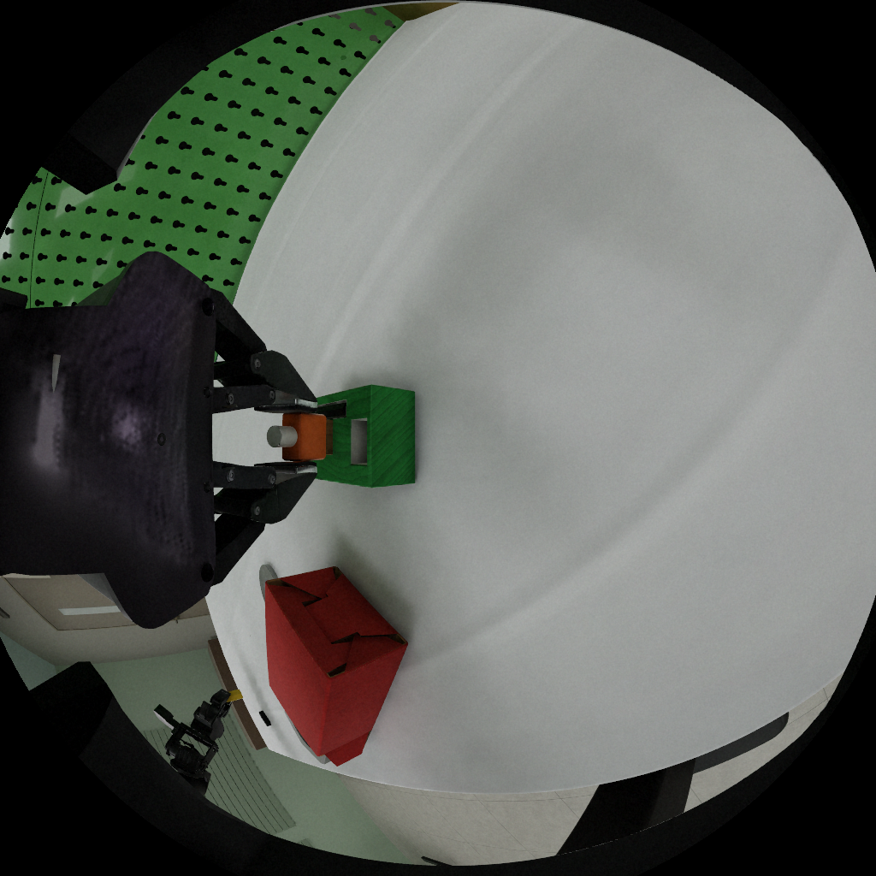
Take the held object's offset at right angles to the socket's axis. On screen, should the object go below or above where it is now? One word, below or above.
below
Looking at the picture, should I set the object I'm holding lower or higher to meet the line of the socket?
lower
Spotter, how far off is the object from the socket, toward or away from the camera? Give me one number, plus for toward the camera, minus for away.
-8.0 mm
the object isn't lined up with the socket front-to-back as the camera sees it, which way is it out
back, away from the camera
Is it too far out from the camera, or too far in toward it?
Too far out from the camera, 8.0 mm.
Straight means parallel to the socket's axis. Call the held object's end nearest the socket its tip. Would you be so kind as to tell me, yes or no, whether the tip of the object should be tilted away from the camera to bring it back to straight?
No
